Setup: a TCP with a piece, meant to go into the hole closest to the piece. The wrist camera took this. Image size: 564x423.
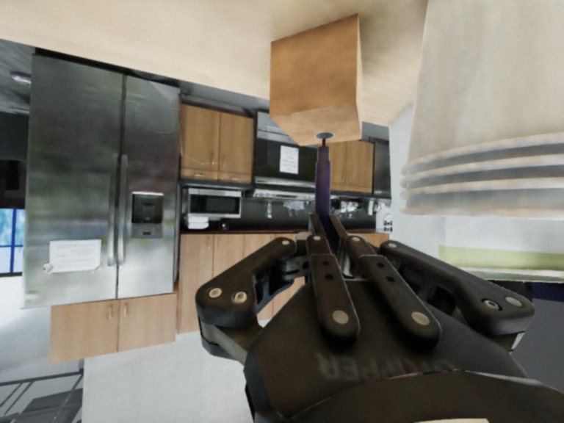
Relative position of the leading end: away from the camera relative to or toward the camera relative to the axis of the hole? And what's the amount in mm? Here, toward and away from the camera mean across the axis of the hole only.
Can't tell exactly from this view: somewhere between 9.0 mm toward and 1.0 mm away. I'd look again from closer, or from another side.

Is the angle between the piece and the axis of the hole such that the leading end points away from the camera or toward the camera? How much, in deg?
1 degree away
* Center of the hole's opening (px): x=324, y=135
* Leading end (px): x=323, y=138
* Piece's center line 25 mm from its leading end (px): x=323, y=169
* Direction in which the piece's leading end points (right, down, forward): [0.03, -1.00, 0.02]
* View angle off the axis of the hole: 70 degrees
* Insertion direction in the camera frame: [0.02, -1.00, 0.00]
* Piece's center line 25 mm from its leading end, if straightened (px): x=323, y=170
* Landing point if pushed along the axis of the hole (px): x=324, y=134
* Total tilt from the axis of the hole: 1 degree
